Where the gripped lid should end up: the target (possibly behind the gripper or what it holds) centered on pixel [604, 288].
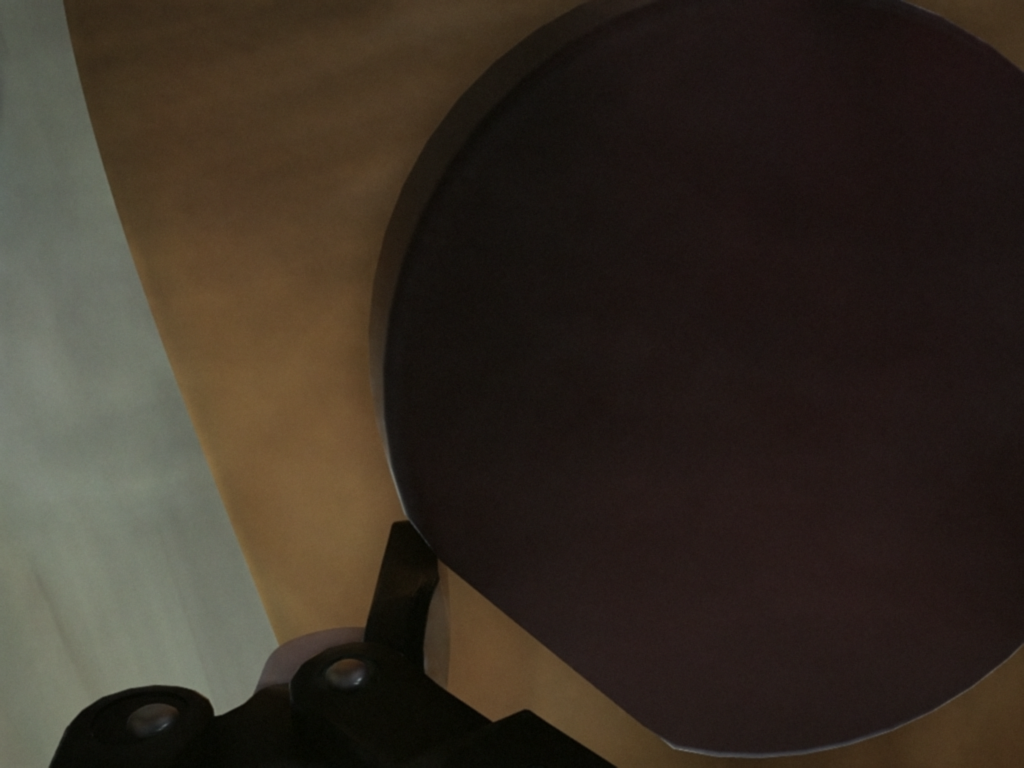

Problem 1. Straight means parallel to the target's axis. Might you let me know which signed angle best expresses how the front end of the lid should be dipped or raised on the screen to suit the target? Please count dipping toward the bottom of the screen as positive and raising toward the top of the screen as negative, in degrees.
+5°

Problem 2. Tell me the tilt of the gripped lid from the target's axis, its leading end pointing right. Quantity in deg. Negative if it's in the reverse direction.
5

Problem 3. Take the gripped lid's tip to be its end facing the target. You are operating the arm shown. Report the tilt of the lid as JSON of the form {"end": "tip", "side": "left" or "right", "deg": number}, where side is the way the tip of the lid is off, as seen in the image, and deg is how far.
{"end": "tip", "side": "right", "deg": 5}

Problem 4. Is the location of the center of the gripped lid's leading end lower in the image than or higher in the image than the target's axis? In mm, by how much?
Lower, 6.5 mm

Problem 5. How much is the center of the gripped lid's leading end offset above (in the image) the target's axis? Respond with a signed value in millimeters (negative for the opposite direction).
-6.5

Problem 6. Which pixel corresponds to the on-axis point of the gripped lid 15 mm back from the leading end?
(744, 400)

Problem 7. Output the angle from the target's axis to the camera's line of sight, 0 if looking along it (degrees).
13°

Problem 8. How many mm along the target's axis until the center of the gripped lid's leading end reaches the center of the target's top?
Unclear when looking along the axis: probably 29 to 48 mm. A side view would help.

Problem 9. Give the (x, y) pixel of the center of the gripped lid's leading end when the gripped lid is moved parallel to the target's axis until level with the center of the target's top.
(658, 326)

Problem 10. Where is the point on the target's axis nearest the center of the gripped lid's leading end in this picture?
(653, 319)
